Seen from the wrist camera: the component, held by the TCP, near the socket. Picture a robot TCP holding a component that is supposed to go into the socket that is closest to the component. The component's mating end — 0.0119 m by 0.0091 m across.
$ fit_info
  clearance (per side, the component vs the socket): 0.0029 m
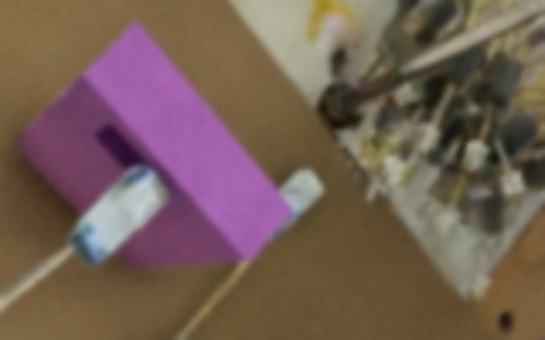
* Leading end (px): x=151, y=180
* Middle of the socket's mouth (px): x=122, y=152
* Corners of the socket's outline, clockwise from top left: x=92, y=134, x=110, y=122, x=154, y=171, x=133, y=179
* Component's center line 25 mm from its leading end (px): x=92, y=245
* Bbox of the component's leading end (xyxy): [130, 163, 172, 196]
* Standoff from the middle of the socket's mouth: 2 mm
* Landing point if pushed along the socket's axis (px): x=156, y=175
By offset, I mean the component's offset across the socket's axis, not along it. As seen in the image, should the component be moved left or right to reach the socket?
Left
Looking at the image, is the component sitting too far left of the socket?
No
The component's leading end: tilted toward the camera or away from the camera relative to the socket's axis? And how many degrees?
1 degree away
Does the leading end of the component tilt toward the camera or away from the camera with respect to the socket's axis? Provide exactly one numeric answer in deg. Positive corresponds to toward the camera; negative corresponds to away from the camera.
-1
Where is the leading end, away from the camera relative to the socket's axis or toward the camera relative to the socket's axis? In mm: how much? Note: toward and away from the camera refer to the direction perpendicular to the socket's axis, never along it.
Can't tell exactly from this view: somewhere between 8 mm toward and 3 mm away. I'd look again from closer, or from another side.
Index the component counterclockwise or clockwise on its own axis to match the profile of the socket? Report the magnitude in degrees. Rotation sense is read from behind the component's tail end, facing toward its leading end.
Hard to tell from this view: probably between 3 degrees counterclockwise and 40 degrees counterclockwise. A closer look or another angle would help.
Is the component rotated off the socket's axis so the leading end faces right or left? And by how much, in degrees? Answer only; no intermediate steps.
0 degrees
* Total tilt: 1 degree
